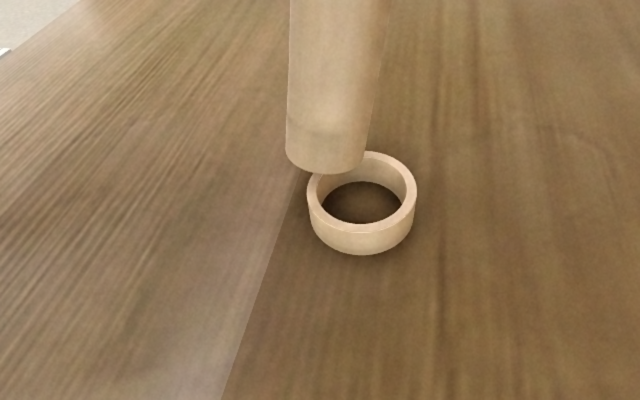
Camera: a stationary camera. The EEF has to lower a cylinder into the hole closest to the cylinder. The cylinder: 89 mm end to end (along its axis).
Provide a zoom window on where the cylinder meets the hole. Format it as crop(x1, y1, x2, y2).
crop(110, 0, 490, 380)
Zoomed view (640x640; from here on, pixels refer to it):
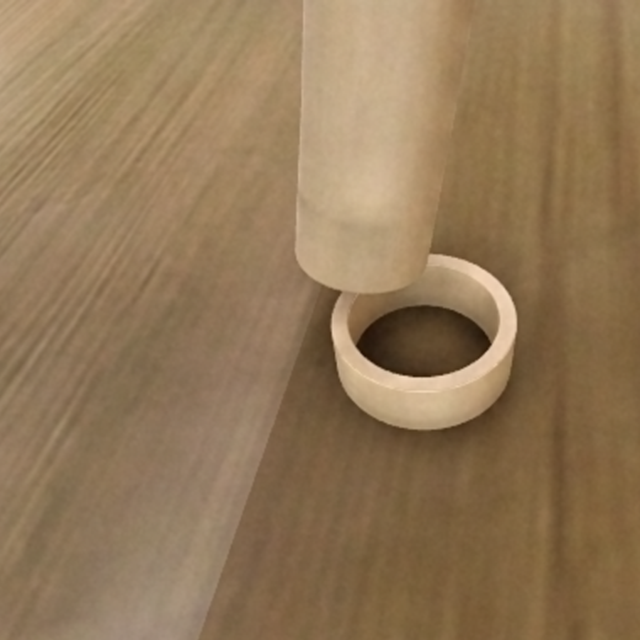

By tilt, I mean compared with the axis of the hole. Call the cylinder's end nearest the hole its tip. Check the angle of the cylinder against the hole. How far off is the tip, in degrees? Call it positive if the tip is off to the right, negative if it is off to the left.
-9°

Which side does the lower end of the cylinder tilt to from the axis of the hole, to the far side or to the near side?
Near side

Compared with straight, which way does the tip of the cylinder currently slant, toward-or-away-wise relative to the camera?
Toward the camera

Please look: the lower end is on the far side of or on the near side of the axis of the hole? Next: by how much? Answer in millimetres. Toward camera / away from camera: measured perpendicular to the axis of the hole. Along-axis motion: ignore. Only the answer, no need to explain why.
Far side, 13 mm

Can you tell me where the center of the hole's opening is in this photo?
(422,316)

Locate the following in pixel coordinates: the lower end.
(361,256)

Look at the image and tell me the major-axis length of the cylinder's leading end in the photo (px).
132 px

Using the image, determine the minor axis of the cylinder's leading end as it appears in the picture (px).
73 px

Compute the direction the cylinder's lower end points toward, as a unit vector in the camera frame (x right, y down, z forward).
[-0.07, 0.75, 0.66]
